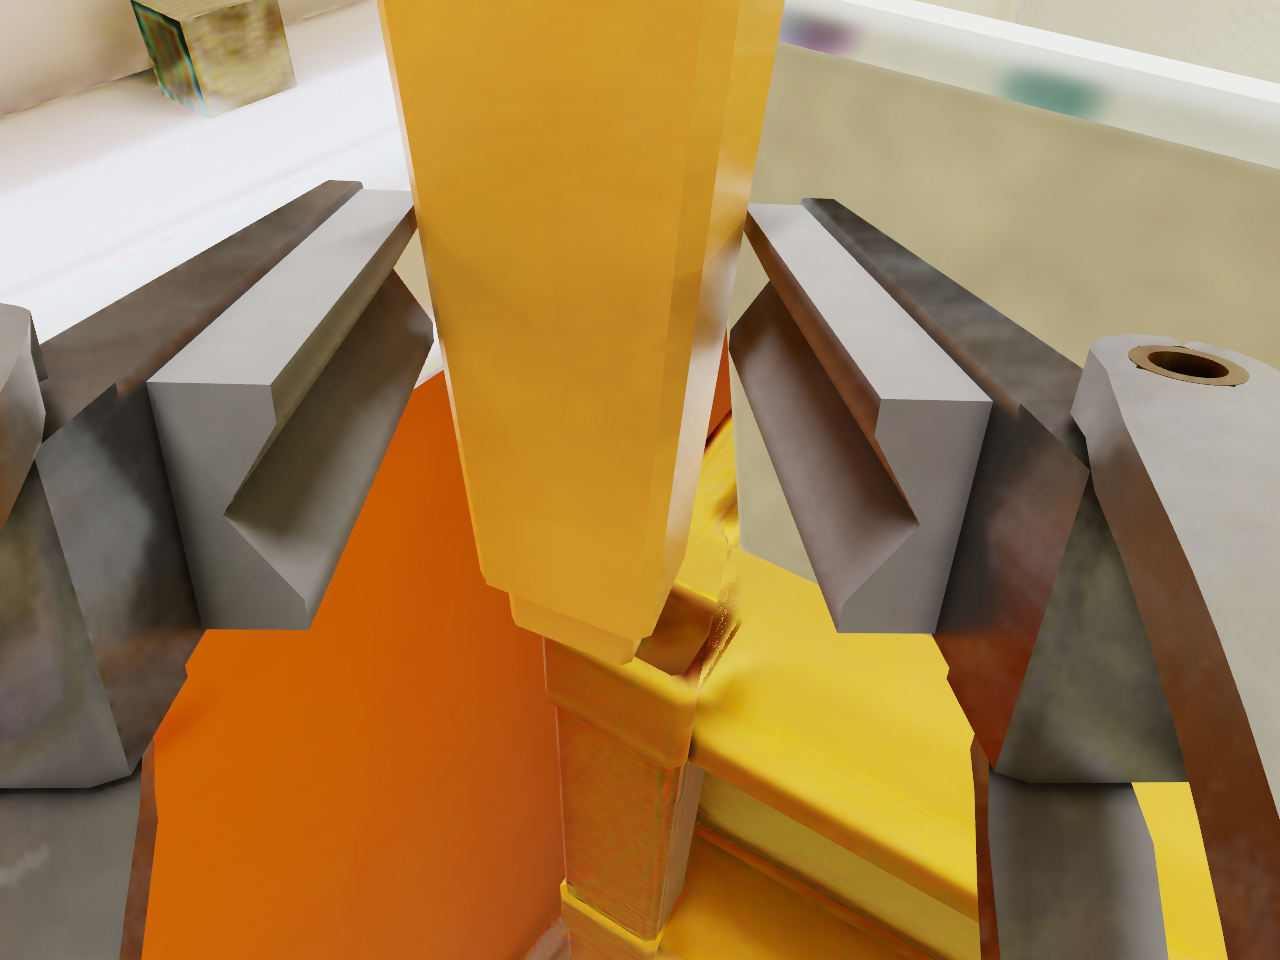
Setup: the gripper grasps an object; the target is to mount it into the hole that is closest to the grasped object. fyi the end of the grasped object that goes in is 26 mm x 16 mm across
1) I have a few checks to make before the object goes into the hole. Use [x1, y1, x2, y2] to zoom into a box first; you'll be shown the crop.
[340, 80, 990, 730]
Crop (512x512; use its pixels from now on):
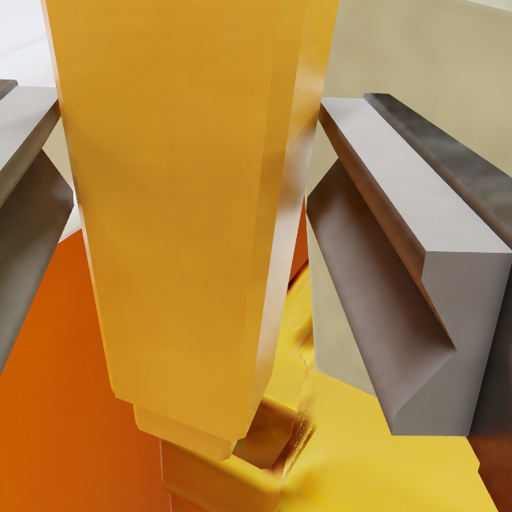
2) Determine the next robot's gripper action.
Tilt the object's top 8° away from the camera, pivoting on its bottom. Roll it 9° clockwise, as seen from its top. Move the object 12 mm right and 1 mm away from the camera. Then slide it straight in.
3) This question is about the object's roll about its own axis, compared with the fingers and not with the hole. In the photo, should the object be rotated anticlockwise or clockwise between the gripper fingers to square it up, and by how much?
It should be rotated 23° anticlockwise between the fingers.
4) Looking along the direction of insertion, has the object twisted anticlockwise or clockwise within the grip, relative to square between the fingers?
clockwise
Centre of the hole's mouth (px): (237, 425)
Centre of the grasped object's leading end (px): (192, 419)
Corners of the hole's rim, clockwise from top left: (211, 381), (299, 424), (267, 473), (176, 425)
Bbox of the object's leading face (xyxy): [132, 377, 250, 464]
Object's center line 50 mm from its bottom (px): (192, 304)
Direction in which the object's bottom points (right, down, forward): [-0.05, 0.58, 0.81]
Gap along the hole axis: 3 mm
